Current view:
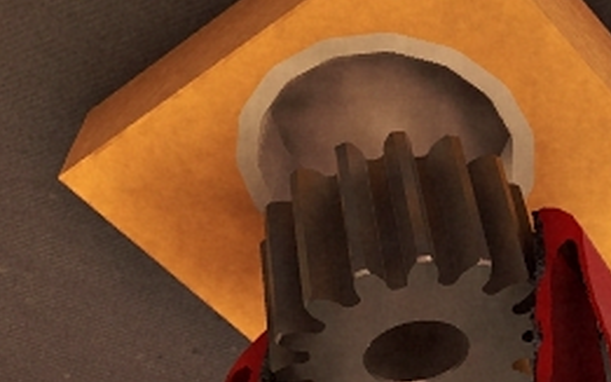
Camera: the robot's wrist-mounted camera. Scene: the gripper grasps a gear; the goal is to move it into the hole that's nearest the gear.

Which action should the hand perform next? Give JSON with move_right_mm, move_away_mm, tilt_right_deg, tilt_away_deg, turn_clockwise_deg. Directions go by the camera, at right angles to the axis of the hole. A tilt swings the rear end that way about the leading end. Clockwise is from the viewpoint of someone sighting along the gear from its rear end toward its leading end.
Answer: {"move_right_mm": -2.6, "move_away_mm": 0.3, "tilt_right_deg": -13, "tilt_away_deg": -7, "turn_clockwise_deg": 0}
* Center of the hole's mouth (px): [385, 161]
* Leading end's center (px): [392, 225]
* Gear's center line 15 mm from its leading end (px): [406, 298]
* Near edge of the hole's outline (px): [398, 52]
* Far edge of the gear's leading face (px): [377, 309]
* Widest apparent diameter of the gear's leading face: 265 px
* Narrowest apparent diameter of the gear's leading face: 175 px
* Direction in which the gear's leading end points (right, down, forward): [-0.15, -0.69, 0.71]
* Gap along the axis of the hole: 16.7 mm
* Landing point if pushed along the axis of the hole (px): [400, 161]
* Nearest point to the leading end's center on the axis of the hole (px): [376, 224]
